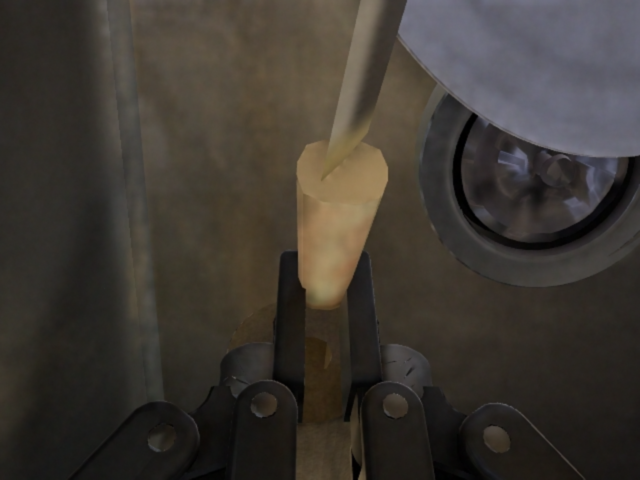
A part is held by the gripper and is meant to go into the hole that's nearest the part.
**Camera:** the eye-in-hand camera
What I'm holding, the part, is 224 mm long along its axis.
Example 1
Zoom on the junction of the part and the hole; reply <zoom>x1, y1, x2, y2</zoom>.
<zoom>100, 80, 470, 450</zoom>
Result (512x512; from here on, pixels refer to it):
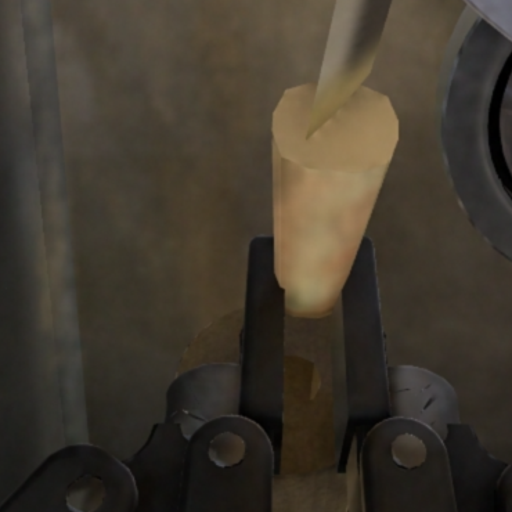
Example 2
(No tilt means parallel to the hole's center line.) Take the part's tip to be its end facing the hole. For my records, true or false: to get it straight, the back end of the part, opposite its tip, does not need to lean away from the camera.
False
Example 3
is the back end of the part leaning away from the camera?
no
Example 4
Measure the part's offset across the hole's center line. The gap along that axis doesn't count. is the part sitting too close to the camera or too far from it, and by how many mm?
too far from the camera, 8 mm
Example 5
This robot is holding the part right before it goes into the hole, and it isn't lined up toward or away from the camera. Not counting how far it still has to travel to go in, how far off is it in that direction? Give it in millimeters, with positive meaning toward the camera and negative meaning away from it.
-8 mm
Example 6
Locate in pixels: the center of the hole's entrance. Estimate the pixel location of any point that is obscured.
(282, 378)
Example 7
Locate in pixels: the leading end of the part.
(307, 292)
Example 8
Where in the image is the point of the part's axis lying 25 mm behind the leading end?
(317, 257)
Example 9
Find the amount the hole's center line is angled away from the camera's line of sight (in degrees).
38
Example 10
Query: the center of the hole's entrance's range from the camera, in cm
14.5 cm
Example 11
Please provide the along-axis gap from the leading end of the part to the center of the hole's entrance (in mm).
18
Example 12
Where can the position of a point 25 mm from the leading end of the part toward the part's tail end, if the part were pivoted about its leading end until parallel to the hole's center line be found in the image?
(316, 192)
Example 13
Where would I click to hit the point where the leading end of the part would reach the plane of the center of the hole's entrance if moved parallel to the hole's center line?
(302, 351)
